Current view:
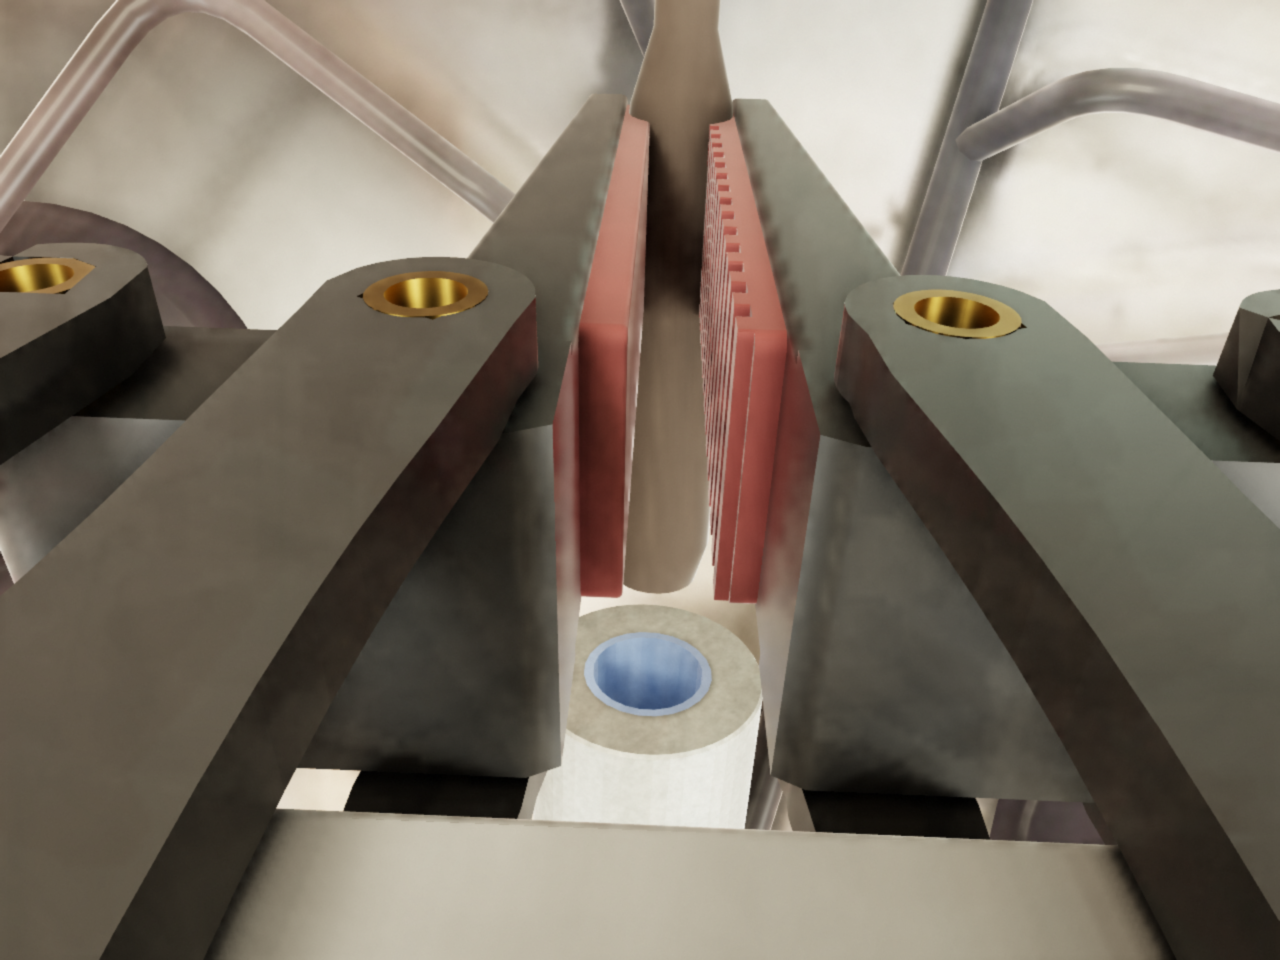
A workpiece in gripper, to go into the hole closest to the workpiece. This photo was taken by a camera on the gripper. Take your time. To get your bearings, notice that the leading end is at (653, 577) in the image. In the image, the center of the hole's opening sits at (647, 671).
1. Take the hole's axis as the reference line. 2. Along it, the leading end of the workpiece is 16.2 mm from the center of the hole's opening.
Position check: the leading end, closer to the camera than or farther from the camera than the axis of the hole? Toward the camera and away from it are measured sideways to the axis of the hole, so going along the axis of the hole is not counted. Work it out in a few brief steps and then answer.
Leading end at (653, 577), hole at (647, 671)
Gap along the axis ≈ 16.2 mm
Pushed straight in, it lands at (648, 663)
Its miss has a component of 8.3 px farther from the camera
Scale that way ≈ 4.22 px/mm
Offset = 8.3 / 4.22 = 2.0 mm
So: farther

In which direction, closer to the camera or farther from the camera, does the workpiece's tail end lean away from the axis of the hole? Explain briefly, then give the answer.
If it were straight, the workpiece would be seen about 56° from end-on
It's seen about 58° from end-on
Its tail end leans 58 - 56 = 2° farther from the camera, so its leading end points closer to the camera
So: farther

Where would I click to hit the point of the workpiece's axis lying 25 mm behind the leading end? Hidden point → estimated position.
(663, 419)

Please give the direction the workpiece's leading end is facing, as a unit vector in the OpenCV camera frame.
[-0.04, 0.90, 0.44]

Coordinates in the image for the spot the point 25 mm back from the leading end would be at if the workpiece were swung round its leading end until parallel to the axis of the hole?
(663, 422)
